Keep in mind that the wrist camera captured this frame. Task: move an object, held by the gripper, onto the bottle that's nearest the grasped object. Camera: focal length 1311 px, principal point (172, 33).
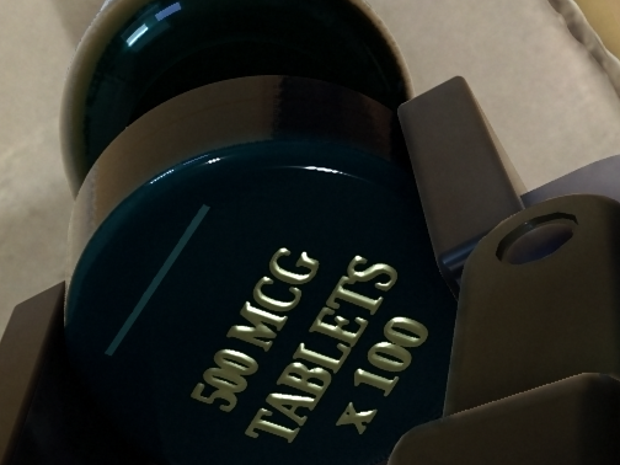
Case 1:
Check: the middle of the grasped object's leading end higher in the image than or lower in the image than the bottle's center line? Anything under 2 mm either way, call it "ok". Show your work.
Leading end at (262, 247), bottle at (247, 167)
Gap along the axis ≈ 23.0 mm
Pushed straight on, it lands at (251, 197)
Its miss has a component of 29.2 px toward the bottom of the picture
Scale that way ≈ 8.25 px/mm
Offset = 29.2 / 8.25 = 3.5 mm
Answer: Lower
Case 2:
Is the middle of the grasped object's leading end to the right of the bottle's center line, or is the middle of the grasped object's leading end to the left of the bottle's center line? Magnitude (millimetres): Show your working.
Leading end at (262, 247), bottle at (247, 167)
Gap along the axis ≈ 23.0 mm
Pushed straight on, it lands at (251, 197)
Its miss has a component of 4.0 px to the right
Scale that way ≈ 8.39 px/mm
Offset = 4.0 / 8.39 = 0.5 mm
Answer: 0.5 mm right
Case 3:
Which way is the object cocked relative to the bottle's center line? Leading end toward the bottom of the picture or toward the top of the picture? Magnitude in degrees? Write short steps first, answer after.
Leading end at (262, 247)
10 mm back along its center line: (273, 306)
If it were straight, that would be at (269, 275)
The difference has a component of 33.1 px toward the bottom of the picture
At about 10.31 px/mm, that's 33.1 / 10.31 = 3.2 mm
Its tail end leans asin(3.2 / 10) = 19° that way, so its leading end points toward the top of the picture
Answer: 19° up
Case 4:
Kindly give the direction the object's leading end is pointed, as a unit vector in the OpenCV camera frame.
[-0.03, -0.41, 0.91]
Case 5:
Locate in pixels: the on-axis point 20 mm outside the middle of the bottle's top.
(256, 206)
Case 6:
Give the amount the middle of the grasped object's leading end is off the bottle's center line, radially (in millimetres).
3.6
